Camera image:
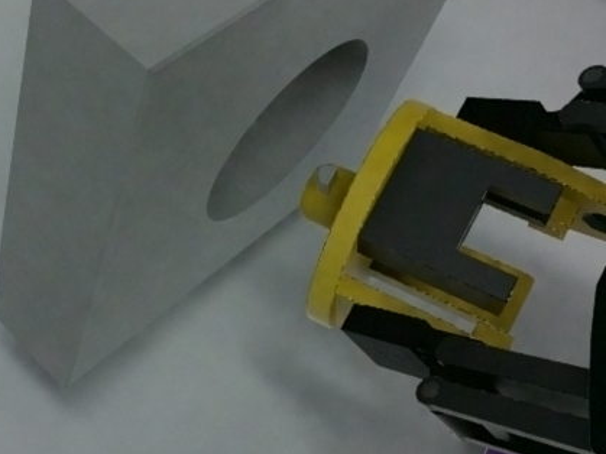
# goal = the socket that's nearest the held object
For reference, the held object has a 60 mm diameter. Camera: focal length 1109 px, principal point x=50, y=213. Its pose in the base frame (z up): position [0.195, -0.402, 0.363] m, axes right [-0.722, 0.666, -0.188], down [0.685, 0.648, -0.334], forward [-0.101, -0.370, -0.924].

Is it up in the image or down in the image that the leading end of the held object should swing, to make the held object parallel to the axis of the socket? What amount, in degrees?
up, 16°
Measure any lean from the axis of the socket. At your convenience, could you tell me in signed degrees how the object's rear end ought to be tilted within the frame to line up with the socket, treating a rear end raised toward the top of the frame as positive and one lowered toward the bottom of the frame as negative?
-16°
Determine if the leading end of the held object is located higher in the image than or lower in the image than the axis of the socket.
lower
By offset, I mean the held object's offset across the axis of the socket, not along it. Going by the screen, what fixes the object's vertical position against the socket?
Bring it higher
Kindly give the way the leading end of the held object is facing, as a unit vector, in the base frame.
[0.27, -0.96, -0.07]
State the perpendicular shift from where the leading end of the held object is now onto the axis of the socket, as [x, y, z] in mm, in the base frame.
[-10.0, 0.0, -8.8]
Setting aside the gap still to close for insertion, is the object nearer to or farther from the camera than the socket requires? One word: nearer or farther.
nearer
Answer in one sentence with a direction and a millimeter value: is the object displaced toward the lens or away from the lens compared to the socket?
It is displaced 11 mm toward the lens.
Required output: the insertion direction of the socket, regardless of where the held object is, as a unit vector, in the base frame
[0.00, -1.00, 0.00]
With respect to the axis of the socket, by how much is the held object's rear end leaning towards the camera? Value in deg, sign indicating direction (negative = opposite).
-1
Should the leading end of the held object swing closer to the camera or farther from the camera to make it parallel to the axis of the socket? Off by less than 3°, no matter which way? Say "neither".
neither
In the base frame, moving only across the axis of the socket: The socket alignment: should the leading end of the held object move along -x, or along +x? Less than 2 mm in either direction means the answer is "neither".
-x
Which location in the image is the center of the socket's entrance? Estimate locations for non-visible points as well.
x=288, y=133
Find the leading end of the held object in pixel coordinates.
x=310, y=187
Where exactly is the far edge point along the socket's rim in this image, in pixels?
x=309, y=152
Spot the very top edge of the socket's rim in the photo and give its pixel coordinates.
x=366, y=44
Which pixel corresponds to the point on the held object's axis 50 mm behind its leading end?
x=503, y=272
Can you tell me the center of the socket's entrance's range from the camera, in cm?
30.5 cm
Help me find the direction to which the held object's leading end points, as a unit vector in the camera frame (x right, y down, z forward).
[-0.82, -0.41, 0.39]
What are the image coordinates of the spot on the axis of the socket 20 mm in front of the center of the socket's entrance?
x=345, y=181
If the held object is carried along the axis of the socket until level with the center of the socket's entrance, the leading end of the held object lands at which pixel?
x=261, y=146
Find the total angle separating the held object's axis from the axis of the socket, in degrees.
16°
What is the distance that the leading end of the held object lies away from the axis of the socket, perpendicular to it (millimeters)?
13 mm
